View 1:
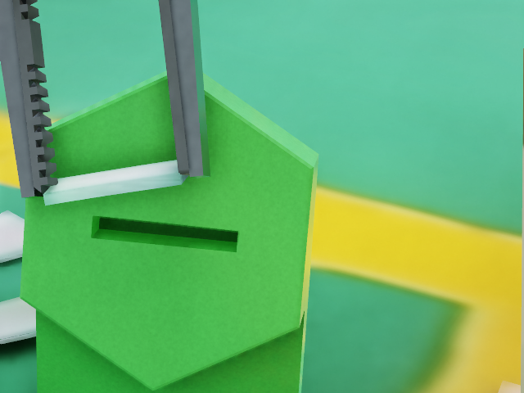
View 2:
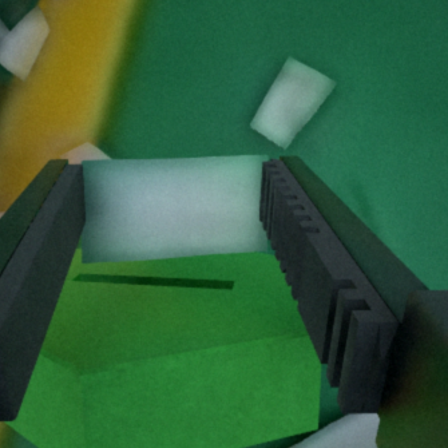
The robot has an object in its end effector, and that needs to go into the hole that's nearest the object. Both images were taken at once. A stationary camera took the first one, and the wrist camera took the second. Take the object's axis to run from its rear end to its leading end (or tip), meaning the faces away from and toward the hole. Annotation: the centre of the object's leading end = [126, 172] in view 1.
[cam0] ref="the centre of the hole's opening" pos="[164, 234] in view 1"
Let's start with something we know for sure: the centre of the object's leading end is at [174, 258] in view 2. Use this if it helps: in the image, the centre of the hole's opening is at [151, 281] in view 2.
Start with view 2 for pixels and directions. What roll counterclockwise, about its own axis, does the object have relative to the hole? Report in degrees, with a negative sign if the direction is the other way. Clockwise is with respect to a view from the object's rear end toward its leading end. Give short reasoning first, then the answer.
Across its leading end, its midline runs from [83, 261] to [265, 254]
Matched to the hole, that would run from [88, 255] to [267, 260]
So it's rolled about 14° counterclockwise
So: +14
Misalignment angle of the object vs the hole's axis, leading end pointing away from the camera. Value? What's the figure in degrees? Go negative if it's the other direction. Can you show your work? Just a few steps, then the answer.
If it were straight, the object would be seen about 74° from end-on
It's seen about 75° from end-on
Its rear end leans 75 - 74 = 1° away from the camera, so its leading end points toward the camera
So: -1
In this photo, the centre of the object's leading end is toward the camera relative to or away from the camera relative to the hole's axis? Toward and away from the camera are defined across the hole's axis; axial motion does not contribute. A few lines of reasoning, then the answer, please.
View 2: leading end at [174, 258], hole at [151, 281]
View 1: leading end at [126, 172], hole at [164, 234]
Let g be the gap along the axis, d the offset away from view 2's camera, and s the offset to the right in view 2
s ≈ 5.4 mm
In view 2 it looks 4.5 mm out along the axis: 0.95 g + 0.32 d - 0.01 s = 4.5
In view 1 it looks -18.0 mm across the axis (right is positive): 0.68 d - 0.73 s = -18.0
Solving: g = 11.8 mm, d = -20.7 mm
So: toward
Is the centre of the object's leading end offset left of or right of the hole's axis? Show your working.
Leading end at [174, 258], hole at [151, 281]
Gap along the axis ≈ 11.9 mm
Pushed straight in, it lands at [176, 312]
Its miss has a component of 23.2 px right
Scale that way ≈ 4.3 px/mm
Offset = 23.2 / 4.3 = 5.4 mm
So: right
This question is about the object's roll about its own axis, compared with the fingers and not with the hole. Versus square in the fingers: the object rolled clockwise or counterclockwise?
counterclockwise
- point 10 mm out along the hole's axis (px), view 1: [159, 241]
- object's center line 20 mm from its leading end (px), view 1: [114, 188]
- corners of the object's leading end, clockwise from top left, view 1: [57, 177], [192, 157], [194, 168], [59, 188]
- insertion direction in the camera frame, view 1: [0.10, -0.20, 0.98]
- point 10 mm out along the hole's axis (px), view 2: [150, 242]
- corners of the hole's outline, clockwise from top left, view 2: [70, 281], [80, 273], [234, 280], [232, 289]
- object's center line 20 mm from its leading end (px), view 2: [172, 160]
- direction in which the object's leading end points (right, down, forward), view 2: [0.03, 0.98, 0.20]
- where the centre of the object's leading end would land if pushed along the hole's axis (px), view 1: [133, 165]
